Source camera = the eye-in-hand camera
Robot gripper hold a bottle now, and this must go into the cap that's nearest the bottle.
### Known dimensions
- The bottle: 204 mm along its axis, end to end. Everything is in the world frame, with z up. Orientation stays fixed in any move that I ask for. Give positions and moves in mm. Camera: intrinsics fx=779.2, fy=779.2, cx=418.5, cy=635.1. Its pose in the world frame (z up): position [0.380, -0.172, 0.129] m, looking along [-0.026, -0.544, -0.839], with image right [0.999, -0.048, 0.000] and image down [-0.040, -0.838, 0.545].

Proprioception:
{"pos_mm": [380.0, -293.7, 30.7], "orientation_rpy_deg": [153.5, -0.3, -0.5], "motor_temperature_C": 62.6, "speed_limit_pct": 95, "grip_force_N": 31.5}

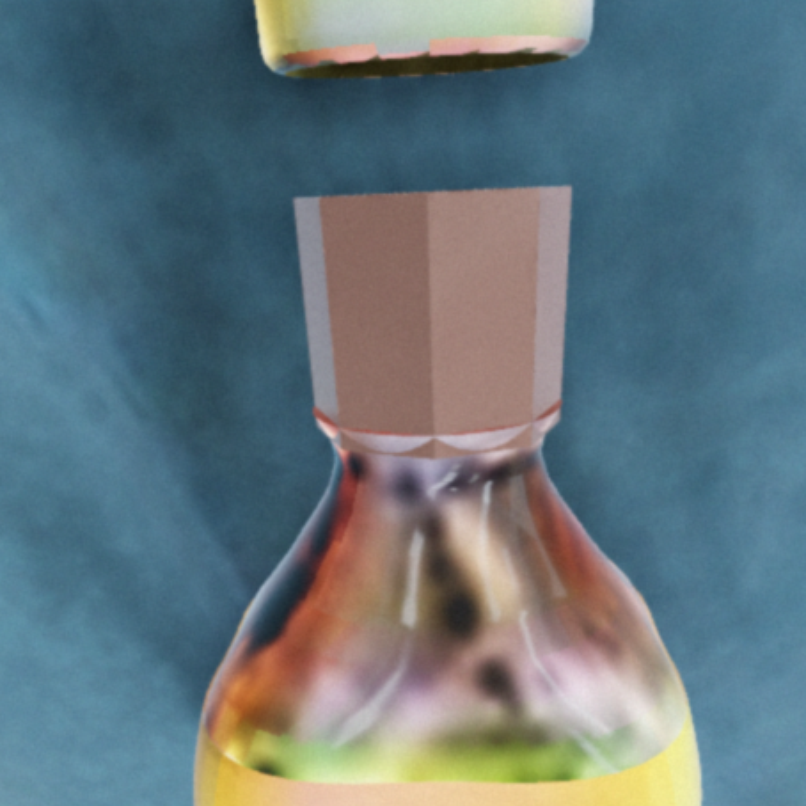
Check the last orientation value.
[153.5, -0.3, -0.5]
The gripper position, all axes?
[380.0, -293.7, 30.7]
